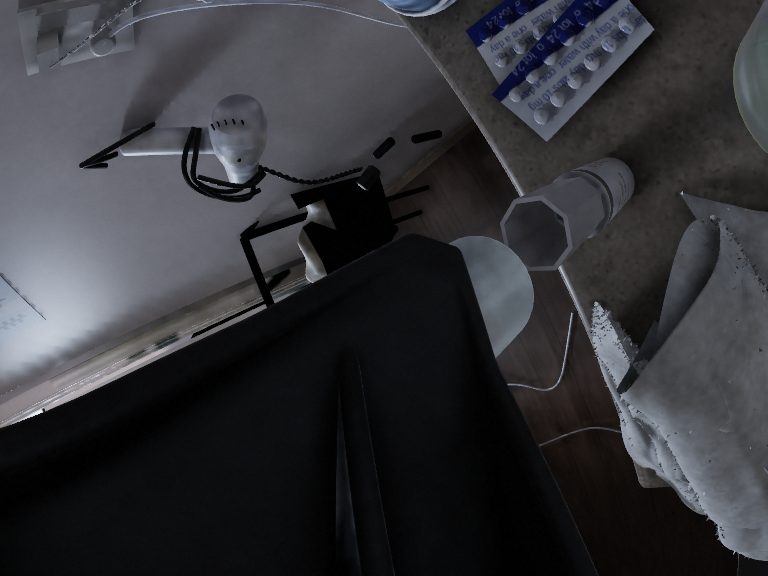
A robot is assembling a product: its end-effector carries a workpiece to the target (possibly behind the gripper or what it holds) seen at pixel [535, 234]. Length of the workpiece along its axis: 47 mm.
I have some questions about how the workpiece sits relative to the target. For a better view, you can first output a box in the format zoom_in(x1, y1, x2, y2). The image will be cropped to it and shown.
zoom_in(340, 140, 580, 380)
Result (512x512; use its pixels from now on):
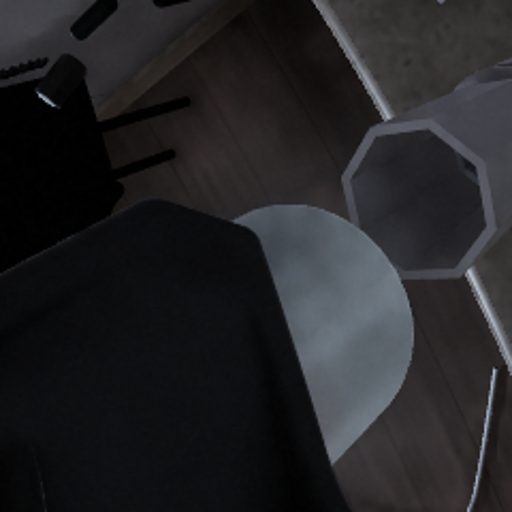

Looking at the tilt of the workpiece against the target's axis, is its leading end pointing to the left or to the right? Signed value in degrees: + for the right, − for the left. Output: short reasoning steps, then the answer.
Leading end at (311, 313)
10 mm back along its center line: (270, 344)
If it were straight, that would be at (269, 345)
The difference has a component of 1.6 px to the right
At about 7.7 px/mm, that's 1.6 / 7.7 = 0.2 mm
Its back end leans asin(0.2 / 10) = 1° that way, so its leading end points to the left
=> -1

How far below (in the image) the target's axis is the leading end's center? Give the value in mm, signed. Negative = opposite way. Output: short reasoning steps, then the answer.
Leading end at (311, 313), target at (416, 202)
Gap along the axis ≈ 22.6 mm
Pushed straight on, it lands at (387, 257)
Its miss has a component of 62.9 px toward the bottom of the picture
Scale that way ≈ 6.38 px/mm
Offset = 62.9 / 6.38 = 9.9 mm
=> +9.9

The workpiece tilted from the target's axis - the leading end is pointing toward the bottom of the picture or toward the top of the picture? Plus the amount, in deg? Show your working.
Leading end at (311, 313)
10 mm back along its center line: (270, 344)
If it were straight, that would be at (269, 345)
The difference has a component of 1.2 px toward the top of the picture
At about 7.23 px/mm, that's 1.2 / 7.23 = 0.2 mm
Its back end leans asin(0.2 / 10) = 1° that way, so its leading end points toward the bottom of the picture
=> down, 1 degree

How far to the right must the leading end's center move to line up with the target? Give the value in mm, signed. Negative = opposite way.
+3.0

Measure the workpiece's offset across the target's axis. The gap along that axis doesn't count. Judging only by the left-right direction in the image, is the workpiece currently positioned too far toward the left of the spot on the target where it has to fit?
Yes
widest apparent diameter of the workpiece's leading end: 229 px
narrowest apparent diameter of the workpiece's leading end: 183 px
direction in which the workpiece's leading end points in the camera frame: [0.68, -0.36, 0.64]
